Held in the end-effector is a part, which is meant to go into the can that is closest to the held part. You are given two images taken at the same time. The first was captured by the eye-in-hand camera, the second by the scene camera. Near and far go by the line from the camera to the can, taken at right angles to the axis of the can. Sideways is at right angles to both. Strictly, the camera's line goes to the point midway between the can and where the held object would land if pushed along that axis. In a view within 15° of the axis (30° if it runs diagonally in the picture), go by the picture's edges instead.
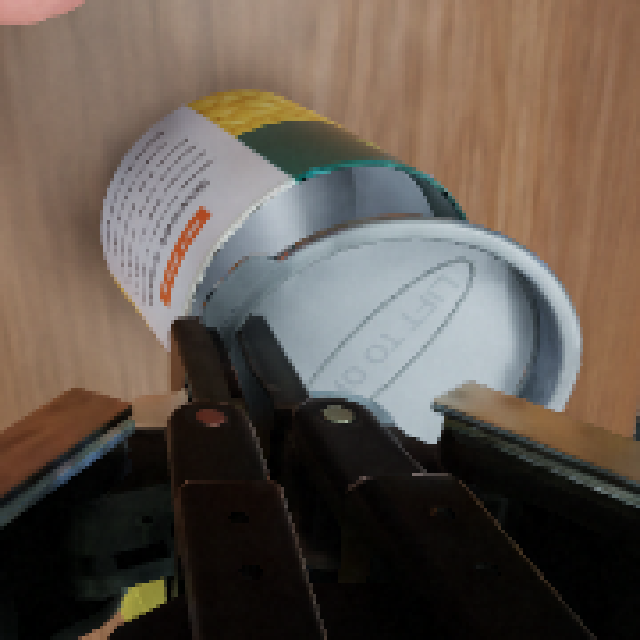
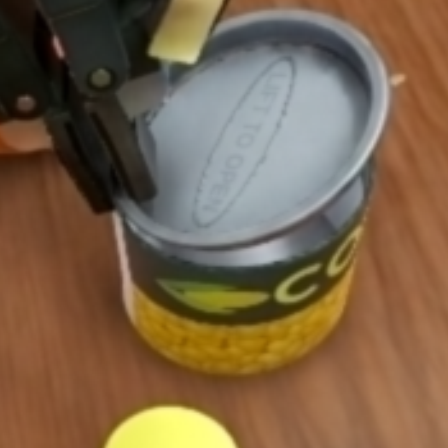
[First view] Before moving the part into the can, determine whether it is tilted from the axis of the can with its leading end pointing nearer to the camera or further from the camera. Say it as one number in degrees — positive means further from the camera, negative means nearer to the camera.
11
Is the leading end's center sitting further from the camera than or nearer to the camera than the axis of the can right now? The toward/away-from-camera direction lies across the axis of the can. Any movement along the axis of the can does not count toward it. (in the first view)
further
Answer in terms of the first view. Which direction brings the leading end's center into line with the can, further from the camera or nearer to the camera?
nearer
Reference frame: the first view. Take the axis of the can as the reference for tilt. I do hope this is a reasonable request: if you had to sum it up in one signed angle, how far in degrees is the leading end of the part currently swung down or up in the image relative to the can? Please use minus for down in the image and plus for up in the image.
+15°
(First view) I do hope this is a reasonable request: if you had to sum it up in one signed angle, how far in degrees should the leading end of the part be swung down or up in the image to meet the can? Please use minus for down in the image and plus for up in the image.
-15°
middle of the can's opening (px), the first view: [334, 312]
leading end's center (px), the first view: [373, 353]
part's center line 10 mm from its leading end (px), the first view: [386, 384]
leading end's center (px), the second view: [246, 145]
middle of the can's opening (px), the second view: [236, 169]
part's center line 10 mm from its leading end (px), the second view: [234, 123]
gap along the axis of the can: 1.20 cm
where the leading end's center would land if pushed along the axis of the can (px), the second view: [245, 176]
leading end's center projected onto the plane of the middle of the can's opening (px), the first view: [341, 324]
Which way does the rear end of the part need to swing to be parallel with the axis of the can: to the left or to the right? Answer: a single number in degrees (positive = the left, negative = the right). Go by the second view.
-17
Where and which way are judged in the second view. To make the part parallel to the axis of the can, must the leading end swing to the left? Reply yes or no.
yes
